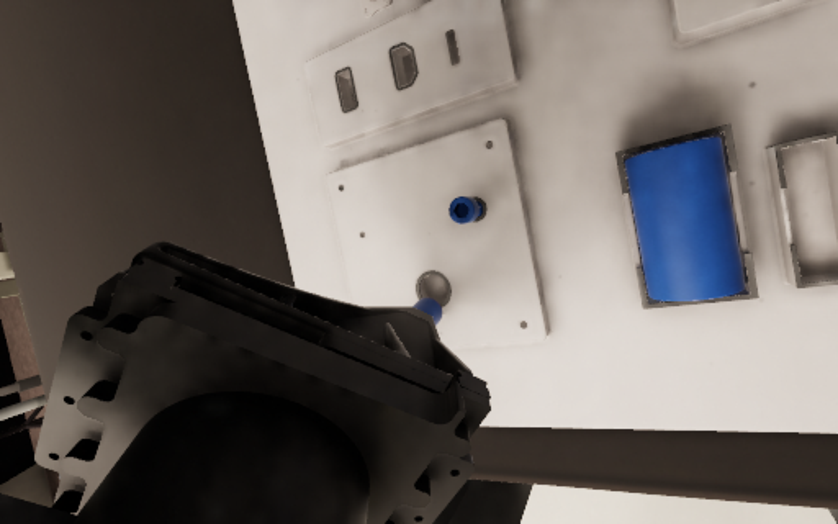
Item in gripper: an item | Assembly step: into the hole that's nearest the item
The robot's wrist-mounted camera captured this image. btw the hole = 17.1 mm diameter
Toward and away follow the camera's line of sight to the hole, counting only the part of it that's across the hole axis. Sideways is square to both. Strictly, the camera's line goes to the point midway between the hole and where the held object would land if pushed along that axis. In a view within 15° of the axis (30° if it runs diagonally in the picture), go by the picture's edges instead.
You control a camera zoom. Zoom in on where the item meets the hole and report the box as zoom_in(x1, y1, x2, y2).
zoom_in(360, 200, 530, 370)
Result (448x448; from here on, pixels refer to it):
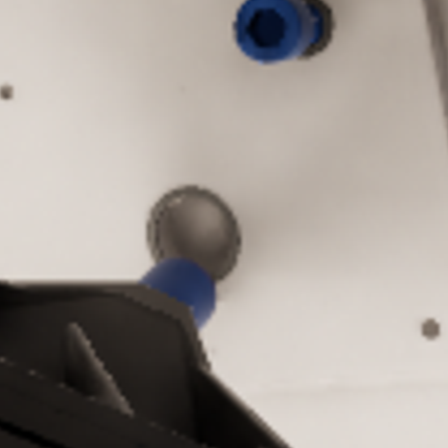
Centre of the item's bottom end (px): x=180, y=294
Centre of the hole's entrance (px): x=192, y=237
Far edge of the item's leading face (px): x=149, y=310
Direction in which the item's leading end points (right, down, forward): [0.32, -0.21, 0.92]
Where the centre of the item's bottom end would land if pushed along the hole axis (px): x=191, y=287
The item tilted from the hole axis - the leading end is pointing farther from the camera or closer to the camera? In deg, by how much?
Can't tell exactly from this view: somewhere between 15 degrees closer and 15 degrees farther. A closer look or another angle would help.
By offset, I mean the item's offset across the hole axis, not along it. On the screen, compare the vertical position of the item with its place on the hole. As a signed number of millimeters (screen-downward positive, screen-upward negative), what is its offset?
+9 mm
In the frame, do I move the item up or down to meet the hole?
up
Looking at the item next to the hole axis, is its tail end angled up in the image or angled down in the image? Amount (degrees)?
Hard to tell from this view: somewhere between 1 degree up and 29 degrees down. I'd look again from closer, or from another side.
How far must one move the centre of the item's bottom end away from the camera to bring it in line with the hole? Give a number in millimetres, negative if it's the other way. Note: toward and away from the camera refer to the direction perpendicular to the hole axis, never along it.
-6
